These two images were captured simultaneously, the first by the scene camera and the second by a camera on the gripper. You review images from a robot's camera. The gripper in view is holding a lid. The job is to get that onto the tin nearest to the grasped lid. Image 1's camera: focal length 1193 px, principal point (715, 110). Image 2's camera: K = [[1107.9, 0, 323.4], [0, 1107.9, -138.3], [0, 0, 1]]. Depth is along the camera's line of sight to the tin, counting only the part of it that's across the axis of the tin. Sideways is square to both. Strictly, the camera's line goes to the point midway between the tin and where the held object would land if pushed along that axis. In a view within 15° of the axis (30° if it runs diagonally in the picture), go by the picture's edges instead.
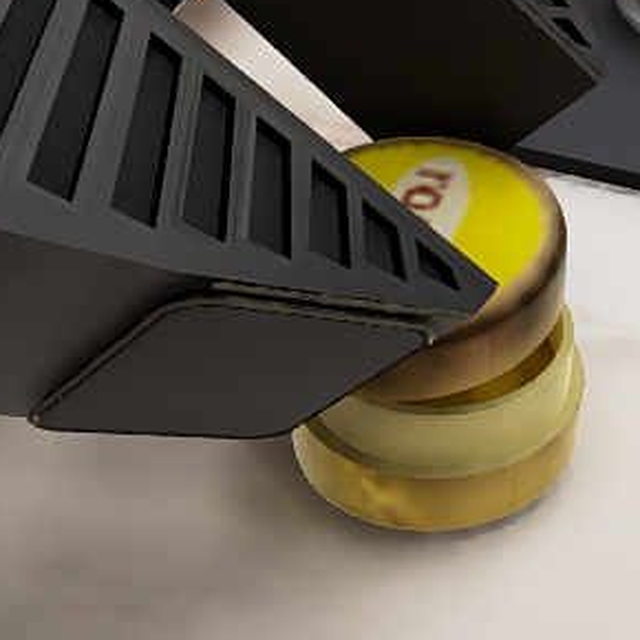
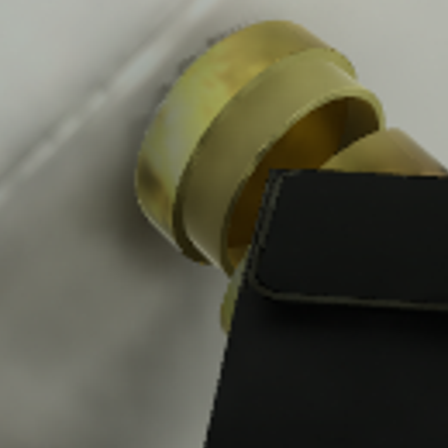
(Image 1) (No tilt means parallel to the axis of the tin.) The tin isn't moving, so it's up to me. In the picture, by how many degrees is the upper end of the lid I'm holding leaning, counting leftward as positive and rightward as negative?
4°

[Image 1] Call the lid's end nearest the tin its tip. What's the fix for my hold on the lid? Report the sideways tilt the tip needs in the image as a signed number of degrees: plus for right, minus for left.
-4°

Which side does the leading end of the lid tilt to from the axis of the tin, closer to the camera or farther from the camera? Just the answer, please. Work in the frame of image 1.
farther

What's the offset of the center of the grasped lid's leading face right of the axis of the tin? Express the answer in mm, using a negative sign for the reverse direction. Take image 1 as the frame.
-3

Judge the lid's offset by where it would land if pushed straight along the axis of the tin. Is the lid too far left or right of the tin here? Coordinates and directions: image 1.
left
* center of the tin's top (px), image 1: (444, 323)
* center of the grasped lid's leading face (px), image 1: (415, 283)
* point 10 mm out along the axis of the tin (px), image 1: (448, 244)
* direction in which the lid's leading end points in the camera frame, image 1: [-0.09, 0.81, 0.58]
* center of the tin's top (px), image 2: (308, 187)
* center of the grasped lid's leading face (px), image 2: (321, 234)
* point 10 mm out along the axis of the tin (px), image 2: (369, 239)
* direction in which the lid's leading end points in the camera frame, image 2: [-0.69, -0.51, 0.52]
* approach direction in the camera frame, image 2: [-0.69, -0.40, 0.60]
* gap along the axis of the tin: 5 mm
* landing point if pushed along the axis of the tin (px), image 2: (291, 208)
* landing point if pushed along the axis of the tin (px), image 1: (414, 323)
